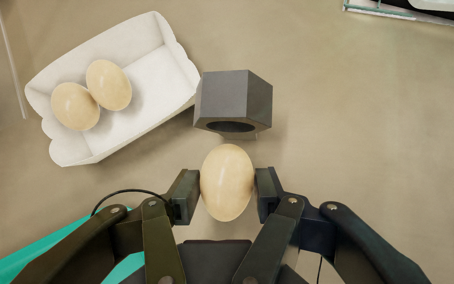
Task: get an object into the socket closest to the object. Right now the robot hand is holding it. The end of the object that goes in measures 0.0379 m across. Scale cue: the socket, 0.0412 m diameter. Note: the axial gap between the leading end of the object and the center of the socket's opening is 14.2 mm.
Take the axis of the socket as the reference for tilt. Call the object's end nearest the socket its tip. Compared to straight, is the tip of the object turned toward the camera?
No
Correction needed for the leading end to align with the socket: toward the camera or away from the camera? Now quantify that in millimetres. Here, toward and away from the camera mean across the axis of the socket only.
Unclear from this view: probably between 10.0 mm toward and 6.0 mm away. A closer look or another angle would help.
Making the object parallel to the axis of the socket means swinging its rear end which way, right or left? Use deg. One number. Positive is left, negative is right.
-1
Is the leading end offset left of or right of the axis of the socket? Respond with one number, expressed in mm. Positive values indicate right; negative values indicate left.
+0.1
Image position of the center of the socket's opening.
[230, 127]
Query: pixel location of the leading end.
[229, 144]
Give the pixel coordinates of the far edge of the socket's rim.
[230, 132]
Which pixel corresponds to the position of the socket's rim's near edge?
[230, 121]
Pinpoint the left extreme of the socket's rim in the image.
[205, 126]
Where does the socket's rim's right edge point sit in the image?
[255, 128]
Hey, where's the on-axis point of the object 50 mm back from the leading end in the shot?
[224, 207]
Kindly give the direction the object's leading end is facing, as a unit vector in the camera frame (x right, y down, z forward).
[0.08, -0.96, 0.26]
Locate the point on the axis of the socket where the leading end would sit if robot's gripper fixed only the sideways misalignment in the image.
[229, 144]
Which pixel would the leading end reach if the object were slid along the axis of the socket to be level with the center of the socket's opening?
[230, 127]
